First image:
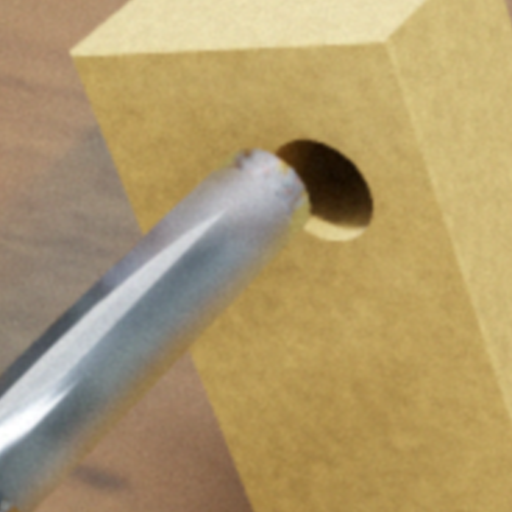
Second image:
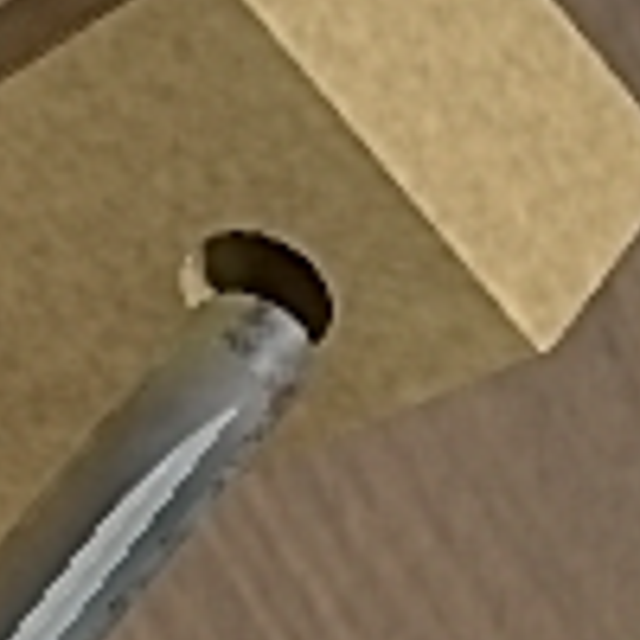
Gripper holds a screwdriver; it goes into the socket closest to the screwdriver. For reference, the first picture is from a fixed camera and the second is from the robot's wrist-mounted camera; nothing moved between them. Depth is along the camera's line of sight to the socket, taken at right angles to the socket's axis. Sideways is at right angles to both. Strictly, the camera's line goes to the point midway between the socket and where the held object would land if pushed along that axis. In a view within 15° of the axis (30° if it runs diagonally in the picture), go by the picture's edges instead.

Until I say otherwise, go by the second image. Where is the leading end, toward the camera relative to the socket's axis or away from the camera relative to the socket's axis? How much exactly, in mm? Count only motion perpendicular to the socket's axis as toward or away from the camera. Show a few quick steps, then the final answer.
The second image: leading end at (249, 347), socket at (255, 295)
The first image: leading end at (265, 191), socket at (320, 190)
Let g be the gap along the axis, d the offset away from the second image's camera, and s the offset to the right in the second image
s ≈ 1.7 mm
In the second image it looks 2.5 mm out along the axis: 0.74 g + 0.68 d = 2.5
In the first image it looks -3.1 mm across the axis (right is positive): 0.97 d + 0.25 s = -3.1
Solving: g = 6.7 mm, d = -3.6 mm
Answer: 3.6 mm toward
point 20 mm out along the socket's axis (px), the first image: (191, 324)
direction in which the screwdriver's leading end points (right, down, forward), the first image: [0.37, -0.52, 0.77]
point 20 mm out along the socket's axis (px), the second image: (88, 506)
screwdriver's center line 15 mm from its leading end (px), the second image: (117, 509)
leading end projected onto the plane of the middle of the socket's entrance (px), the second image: (306, 275)
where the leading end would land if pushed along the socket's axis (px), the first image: (308, 148)
